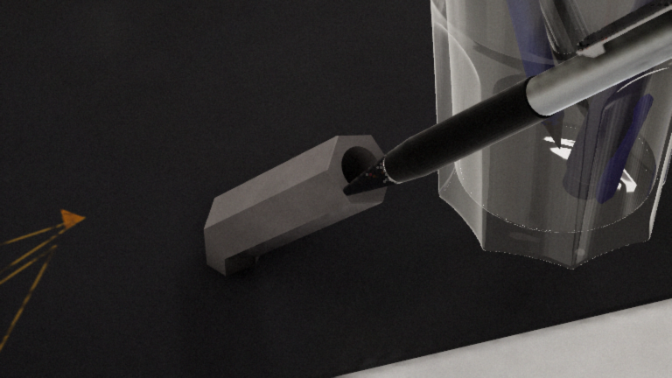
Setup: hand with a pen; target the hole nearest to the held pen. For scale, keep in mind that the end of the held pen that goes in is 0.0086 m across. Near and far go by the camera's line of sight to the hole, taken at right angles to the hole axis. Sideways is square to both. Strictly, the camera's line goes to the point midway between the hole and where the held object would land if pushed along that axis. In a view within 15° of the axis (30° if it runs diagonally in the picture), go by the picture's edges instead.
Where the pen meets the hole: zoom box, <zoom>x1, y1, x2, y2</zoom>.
<zoom>270, 130, 420, 280</zoom>
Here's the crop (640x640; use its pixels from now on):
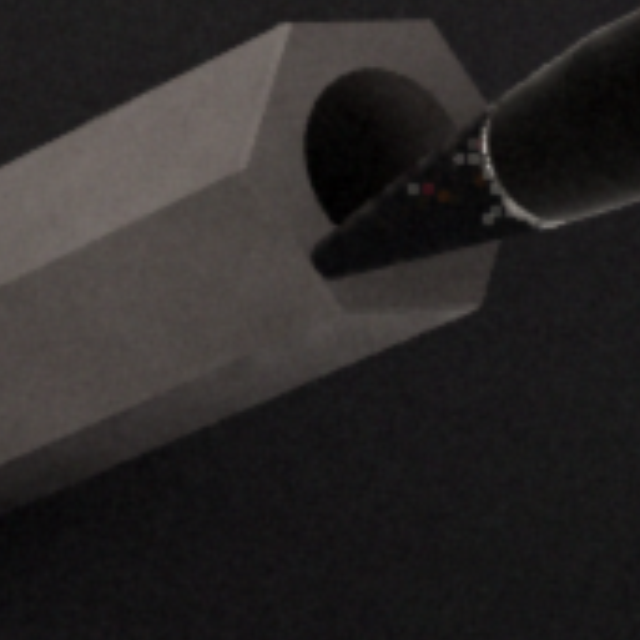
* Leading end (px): (327, 260)
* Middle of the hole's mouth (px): (387, 163)
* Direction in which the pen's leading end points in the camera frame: [-0.54, 0.26, 0.80]
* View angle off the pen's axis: 37 degrees
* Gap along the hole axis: 1.8 mm
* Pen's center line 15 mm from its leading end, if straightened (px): (490, 185)
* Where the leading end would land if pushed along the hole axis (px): (308, 268)
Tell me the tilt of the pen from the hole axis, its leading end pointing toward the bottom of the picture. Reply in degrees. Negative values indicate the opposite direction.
1
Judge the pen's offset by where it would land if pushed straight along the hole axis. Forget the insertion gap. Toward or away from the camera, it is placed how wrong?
Too much toward the camera
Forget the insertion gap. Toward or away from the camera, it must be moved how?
Away from the camera
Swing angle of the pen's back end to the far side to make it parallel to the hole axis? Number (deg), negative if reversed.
0
